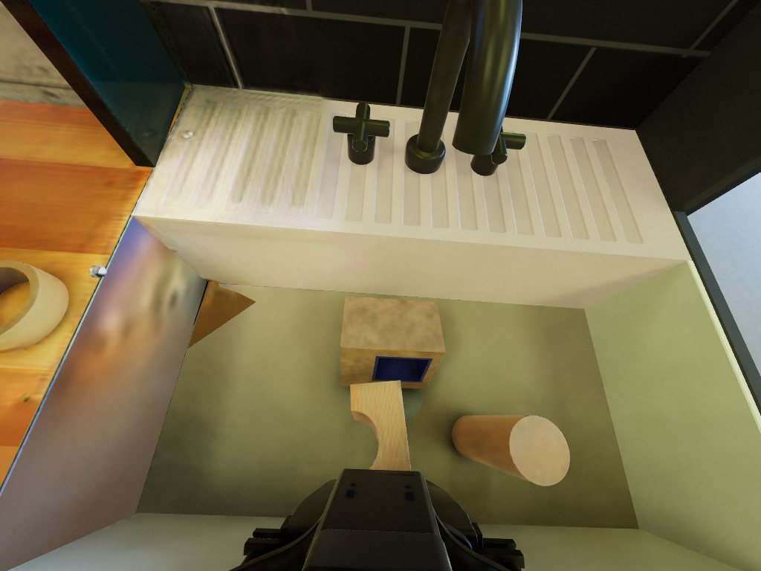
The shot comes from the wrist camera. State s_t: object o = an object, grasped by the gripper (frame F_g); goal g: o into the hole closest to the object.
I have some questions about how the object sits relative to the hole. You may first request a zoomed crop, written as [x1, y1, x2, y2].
[300, 290, 480, 470]
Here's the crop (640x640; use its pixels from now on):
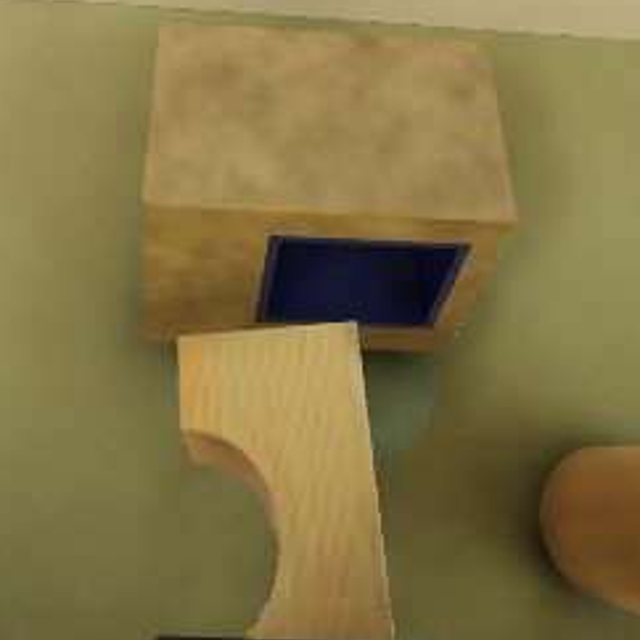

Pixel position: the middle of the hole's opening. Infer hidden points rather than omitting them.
[356, 285]

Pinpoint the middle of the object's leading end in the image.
[268, 352]

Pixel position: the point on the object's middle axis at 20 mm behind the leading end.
[277, 477]

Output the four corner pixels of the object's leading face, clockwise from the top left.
[177, 335], [356, 320], [347, 366], [190, 380]

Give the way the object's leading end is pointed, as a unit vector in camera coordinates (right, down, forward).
[-0.09, -0.82, 0.56]

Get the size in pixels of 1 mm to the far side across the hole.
2.5

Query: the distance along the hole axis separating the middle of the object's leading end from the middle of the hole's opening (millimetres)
14.5

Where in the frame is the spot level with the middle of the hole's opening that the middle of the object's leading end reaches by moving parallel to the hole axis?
[268, 274]

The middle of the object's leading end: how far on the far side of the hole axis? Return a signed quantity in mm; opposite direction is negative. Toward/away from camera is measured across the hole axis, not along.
-5.0

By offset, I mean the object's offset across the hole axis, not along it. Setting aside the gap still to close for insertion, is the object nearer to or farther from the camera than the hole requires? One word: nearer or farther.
nearer

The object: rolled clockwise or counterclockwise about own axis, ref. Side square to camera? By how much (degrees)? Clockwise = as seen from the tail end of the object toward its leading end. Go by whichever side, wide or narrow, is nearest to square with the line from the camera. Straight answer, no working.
1° clockwise

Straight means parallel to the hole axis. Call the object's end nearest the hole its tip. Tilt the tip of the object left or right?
Right

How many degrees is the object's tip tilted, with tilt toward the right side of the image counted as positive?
-5°

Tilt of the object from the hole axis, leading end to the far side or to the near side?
Near side

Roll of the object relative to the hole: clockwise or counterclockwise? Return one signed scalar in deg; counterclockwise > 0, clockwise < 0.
6

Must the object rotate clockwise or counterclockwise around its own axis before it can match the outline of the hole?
Clockwise

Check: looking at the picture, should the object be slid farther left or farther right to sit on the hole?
Farther right
